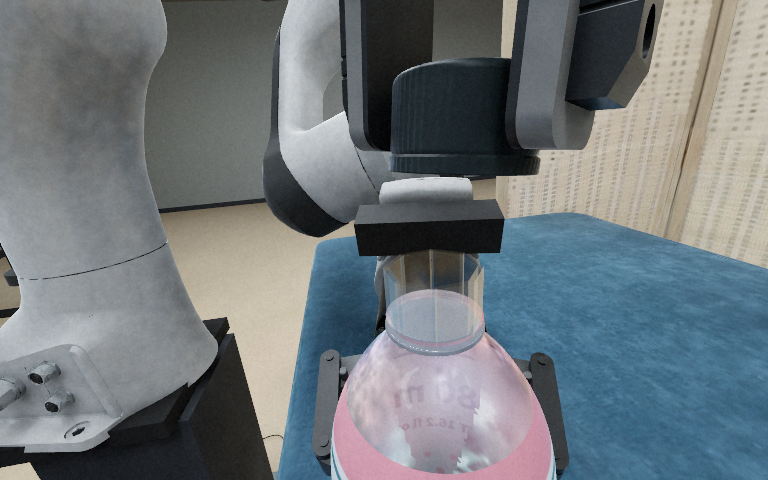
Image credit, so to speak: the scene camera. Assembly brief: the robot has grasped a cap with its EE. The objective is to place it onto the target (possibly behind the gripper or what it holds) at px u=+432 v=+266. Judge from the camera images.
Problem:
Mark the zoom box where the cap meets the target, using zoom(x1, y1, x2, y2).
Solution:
zoom(290, 20, 610, 340)
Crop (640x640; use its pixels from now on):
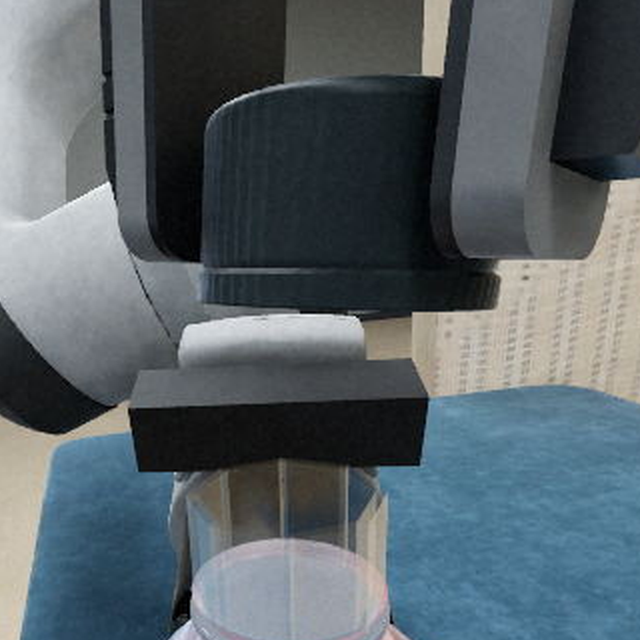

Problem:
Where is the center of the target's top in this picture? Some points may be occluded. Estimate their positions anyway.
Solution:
(285, 492)

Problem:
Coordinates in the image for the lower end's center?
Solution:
(339, 304)

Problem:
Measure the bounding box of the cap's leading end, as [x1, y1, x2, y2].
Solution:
[197, 299, 497, 312]

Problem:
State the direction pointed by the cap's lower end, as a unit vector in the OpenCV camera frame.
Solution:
[-0.01, 0.97, 0.25]

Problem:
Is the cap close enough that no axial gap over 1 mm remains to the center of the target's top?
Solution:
no

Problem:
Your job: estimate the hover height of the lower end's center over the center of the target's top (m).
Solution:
0.024 m

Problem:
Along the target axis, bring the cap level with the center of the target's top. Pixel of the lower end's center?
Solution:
(339, 506)

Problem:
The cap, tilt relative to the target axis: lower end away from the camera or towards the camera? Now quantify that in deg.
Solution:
towards, 5°

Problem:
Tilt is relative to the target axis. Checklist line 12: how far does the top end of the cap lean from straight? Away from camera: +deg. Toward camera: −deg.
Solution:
5°

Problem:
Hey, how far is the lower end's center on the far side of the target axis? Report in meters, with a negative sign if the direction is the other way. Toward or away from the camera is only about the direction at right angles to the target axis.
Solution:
-0.004

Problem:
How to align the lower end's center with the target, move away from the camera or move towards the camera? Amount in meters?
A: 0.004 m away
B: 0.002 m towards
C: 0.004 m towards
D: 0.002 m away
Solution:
A

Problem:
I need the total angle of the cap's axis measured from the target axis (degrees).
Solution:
7°

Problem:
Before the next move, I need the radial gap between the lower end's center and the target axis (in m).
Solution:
0.008 m
